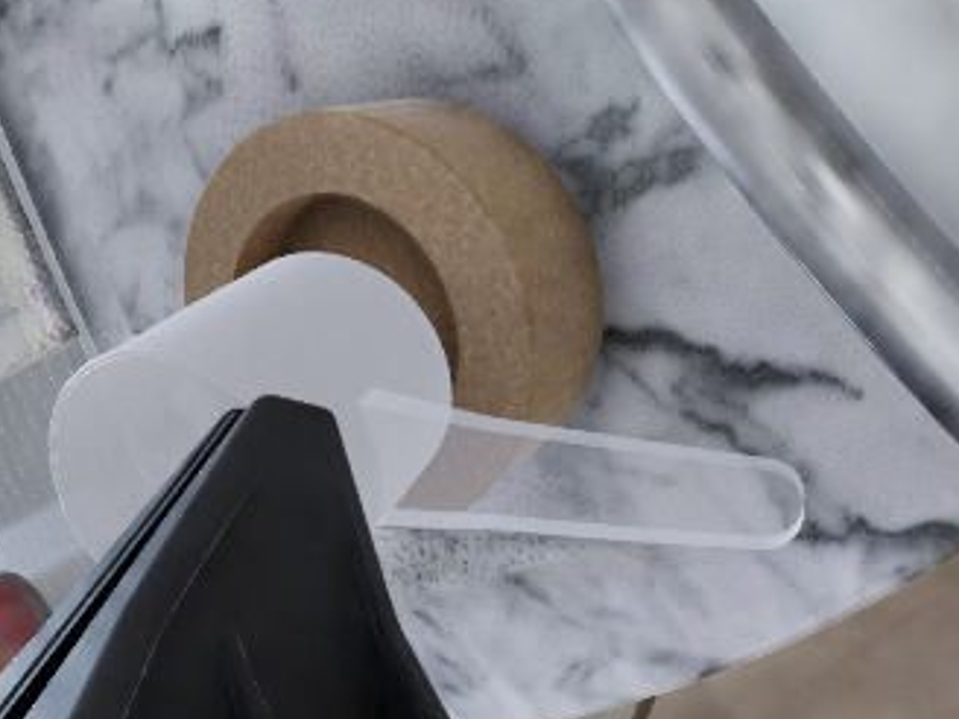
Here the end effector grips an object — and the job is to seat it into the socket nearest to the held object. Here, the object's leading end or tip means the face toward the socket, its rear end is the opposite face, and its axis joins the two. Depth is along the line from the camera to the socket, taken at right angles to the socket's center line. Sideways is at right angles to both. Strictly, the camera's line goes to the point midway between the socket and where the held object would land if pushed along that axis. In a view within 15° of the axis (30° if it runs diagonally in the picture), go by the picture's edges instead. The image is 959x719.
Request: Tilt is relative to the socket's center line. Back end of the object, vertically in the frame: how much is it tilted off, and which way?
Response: 7.5°, down

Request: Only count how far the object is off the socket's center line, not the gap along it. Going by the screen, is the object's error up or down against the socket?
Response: The error is down on the screen.

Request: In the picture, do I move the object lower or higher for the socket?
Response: Move it higher in the picture.

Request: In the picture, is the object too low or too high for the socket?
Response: It's too low in the picture.

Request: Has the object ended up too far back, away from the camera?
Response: No

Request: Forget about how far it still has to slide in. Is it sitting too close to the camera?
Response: Yes

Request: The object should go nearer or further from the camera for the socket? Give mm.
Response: Further, 1.1 mm.

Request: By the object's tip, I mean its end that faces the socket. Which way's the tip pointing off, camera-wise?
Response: Away from the camera.

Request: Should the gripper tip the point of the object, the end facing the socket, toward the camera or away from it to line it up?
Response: Toward the camera
